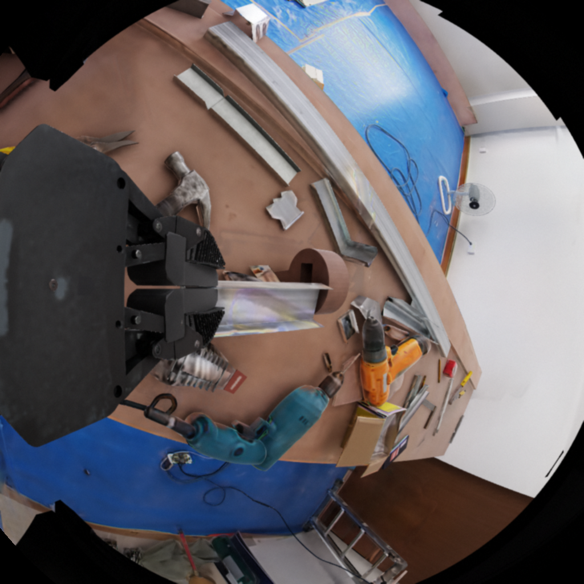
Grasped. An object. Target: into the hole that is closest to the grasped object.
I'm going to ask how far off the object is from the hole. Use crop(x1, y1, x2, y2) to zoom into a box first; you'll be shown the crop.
crop(210, 230, 390, 410)
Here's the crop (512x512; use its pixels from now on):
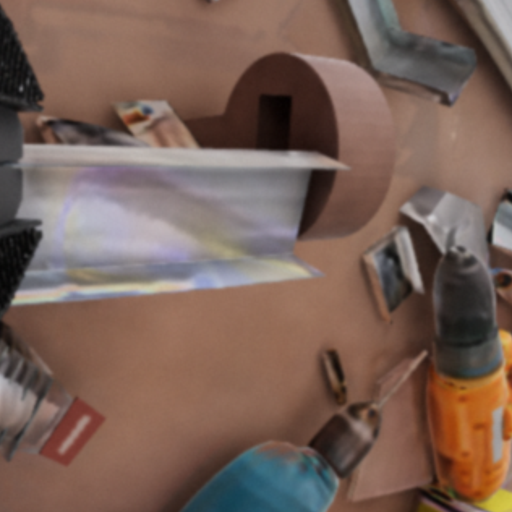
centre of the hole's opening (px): x=272, y=147
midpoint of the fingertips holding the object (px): x=6, y=164
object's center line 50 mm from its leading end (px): x=210, y=217
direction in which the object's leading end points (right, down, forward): [0.81, 0.00, 0.58]
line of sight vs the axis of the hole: 52°
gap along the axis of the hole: 0.18 cm
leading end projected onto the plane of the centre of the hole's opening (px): x=323, y=213
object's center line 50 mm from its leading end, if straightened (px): x=210, y=218
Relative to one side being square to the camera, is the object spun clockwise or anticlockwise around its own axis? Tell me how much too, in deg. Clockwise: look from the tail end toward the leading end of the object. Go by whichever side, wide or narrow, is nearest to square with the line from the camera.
clockwise, 22°
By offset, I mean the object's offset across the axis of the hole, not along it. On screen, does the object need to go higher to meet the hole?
Yes
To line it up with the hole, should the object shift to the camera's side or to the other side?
the other side
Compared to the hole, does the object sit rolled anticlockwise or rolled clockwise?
clockwise
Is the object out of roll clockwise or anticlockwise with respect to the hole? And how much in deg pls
clockwise, 12°
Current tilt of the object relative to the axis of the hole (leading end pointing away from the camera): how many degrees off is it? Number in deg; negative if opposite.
0
